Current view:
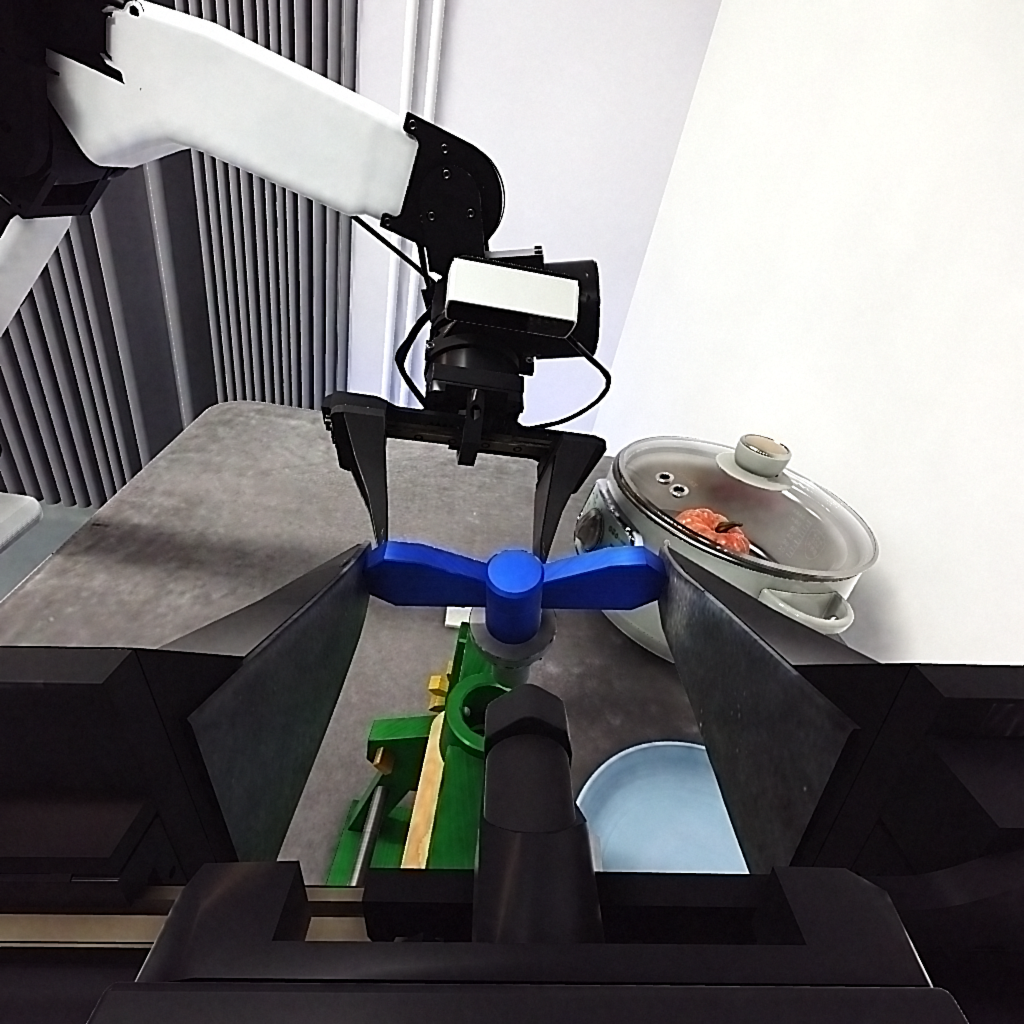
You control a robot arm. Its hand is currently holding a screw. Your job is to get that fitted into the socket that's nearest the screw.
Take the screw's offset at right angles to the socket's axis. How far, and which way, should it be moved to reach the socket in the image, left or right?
2.6 mm left

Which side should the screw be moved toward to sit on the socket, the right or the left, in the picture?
left

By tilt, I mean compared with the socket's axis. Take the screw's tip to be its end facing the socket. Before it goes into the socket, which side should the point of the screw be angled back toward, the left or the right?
It should be angled back toward the left.

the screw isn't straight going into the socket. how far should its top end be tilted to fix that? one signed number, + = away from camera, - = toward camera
+16°

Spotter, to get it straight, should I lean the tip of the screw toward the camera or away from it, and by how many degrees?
Toward the camera, 16°

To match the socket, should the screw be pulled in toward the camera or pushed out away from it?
Pulled in
